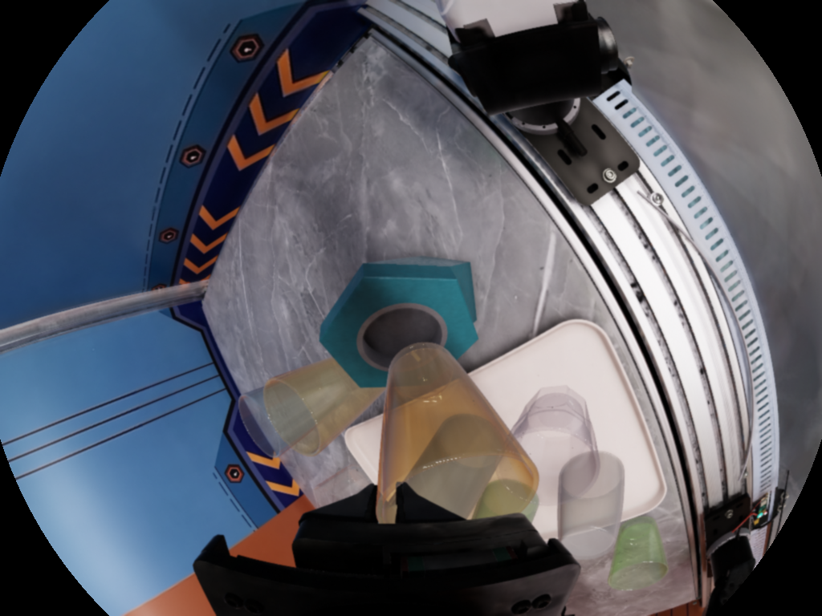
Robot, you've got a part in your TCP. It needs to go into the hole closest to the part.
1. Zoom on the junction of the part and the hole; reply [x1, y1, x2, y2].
[270, 170, 630, 530]
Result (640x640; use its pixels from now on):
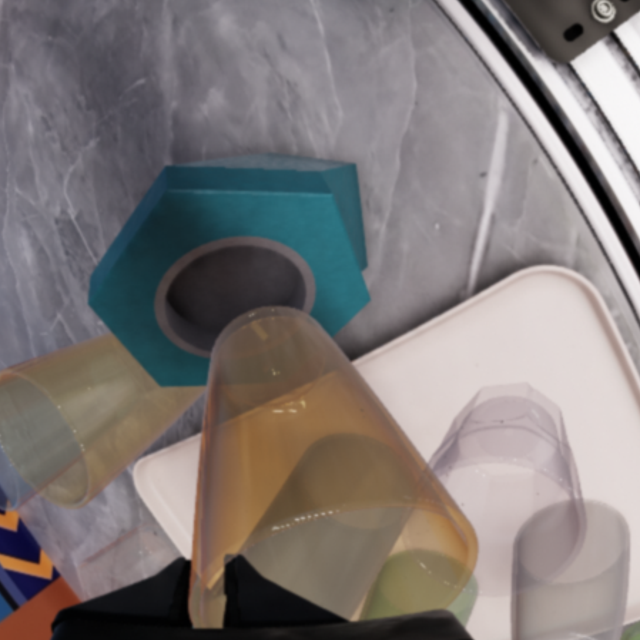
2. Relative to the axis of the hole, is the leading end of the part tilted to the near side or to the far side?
far side
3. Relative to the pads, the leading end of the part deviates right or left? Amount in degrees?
left, 3 degrees
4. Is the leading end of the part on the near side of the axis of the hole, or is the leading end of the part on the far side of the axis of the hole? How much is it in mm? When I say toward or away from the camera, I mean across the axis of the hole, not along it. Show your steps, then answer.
Leading end at (271, 359), hole at (236, 303)
Gap along the axis ≈ 10.8 mm
Pushed straight in, it lands at (267, 344)
Its miss has a component of 46.2 px to the far side
Scale that way ≈ 1.45 px/mm
Offset = 46.2 / 1.45 = 31.9 mm
Final answer: far side, 31.9 mm
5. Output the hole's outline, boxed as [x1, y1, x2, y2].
[164, 245, 306, 353]
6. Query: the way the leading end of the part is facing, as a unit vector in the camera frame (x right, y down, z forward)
[-0.11, -0.30, 0.95]
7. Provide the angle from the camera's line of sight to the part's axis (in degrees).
31 degrees
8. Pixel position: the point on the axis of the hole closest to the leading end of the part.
(239, 319)
